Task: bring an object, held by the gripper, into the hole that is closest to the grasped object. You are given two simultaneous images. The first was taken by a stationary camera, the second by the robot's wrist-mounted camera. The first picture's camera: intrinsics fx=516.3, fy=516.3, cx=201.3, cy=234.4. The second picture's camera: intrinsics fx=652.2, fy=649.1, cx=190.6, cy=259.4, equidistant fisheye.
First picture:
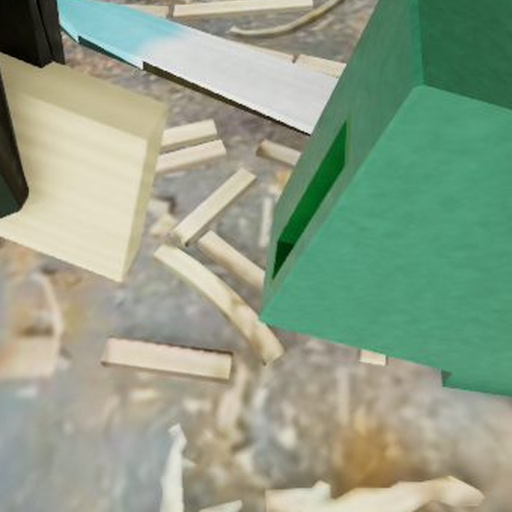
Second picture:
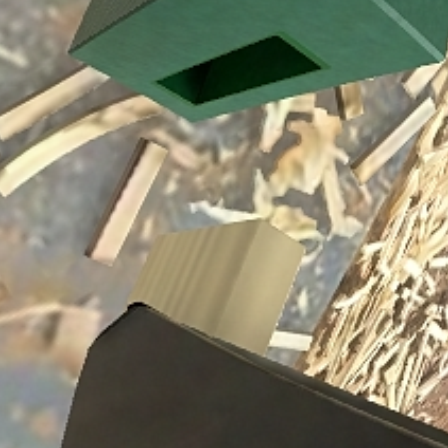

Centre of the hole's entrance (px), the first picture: [304, 210]
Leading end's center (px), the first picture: [142, 204]
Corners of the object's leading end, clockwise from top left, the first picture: [170, 104], [139, 247], [121, 283], [148, 142]
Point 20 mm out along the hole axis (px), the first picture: [177, 175]
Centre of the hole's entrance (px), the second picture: [230, 74]
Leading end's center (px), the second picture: [223, 239]
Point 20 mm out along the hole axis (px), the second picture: [188, 197]
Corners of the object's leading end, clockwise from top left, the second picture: [156, 234], [260, 216], [308, 247], [196, 257]
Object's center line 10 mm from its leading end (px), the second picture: [196, 303]
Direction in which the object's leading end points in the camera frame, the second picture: [0.39, -0.89, 0.24]
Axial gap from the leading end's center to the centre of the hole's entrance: 23.5 mm
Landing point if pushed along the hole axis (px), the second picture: [268, 97]
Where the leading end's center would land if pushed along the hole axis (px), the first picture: [301, 247]
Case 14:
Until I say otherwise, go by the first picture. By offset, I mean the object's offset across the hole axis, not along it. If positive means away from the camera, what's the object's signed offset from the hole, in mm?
-4.9 mm
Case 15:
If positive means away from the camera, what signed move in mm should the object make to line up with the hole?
+4.9 mm
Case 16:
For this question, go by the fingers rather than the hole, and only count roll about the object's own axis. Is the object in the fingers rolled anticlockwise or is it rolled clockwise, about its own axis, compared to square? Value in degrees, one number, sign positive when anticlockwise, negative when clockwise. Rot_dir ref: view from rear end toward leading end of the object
7
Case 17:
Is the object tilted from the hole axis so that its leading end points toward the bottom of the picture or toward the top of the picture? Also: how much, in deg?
Down, 6 degrees
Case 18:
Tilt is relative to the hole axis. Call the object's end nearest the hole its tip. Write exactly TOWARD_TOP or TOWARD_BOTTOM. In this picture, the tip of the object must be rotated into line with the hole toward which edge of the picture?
TOWARD_TOP
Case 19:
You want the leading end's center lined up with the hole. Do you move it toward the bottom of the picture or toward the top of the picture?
Up
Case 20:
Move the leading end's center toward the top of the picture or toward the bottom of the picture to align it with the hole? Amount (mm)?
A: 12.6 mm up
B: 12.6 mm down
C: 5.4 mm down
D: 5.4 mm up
D
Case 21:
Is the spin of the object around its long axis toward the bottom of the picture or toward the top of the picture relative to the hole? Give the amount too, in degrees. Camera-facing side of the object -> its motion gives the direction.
Up, 6 degrees
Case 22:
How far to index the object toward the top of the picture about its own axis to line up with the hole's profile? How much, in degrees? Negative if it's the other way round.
-6
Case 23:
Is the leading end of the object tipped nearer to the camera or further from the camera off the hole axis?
Nearer
